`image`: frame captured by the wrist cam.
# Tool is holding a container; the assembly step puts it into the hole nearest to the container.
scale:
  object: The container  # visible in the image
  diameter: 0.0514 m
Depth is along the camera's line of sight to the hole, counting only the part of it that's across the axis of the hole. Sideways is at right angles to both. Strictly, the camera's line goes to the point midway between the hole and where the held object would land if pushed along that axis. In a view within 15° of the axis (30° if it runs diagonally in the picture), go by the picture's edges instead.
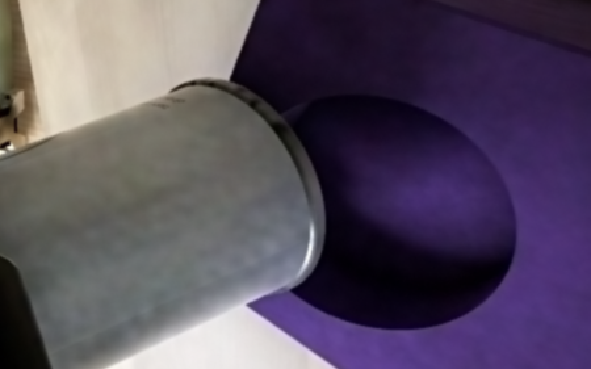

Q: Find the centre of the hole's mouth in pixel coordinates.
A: [355, 215]
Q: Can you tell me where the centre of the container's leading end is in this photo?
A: [228, 186]
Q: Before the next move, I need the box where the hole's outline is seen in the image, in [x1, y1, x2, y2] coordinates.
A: [237, 95, 516, 330]
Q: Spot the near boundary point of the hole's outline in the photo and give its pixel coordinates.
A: [478, 147]
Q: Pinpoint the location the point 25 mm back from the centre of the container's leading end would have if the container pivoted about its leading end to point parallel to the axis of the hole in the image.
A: [160, 224]
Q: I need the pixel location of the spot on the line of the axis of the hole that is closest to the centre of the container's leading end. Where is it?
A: [333, 231]
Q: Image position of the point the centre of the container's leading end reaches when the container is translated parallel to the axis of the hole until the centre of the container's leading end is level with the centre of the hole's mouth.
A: [250, 173]
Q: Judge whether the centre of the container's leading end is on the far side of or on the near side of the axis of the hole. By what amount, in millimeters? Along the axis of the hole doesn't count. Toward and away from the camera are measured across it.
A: 12.9 mm to the far side
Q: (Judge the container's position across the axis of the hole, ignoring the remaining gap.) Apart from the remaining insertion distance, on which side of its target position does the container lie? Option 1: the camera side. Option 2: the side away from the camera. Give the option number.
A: 2
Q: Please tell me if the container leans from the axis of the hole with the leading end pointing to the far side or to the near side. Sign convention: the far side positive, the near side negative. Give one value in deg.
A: -16
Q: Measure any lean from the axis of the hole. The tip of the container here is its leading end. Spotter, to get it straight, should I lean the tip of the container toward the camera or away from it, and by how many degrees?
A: Away from the camera, 16°
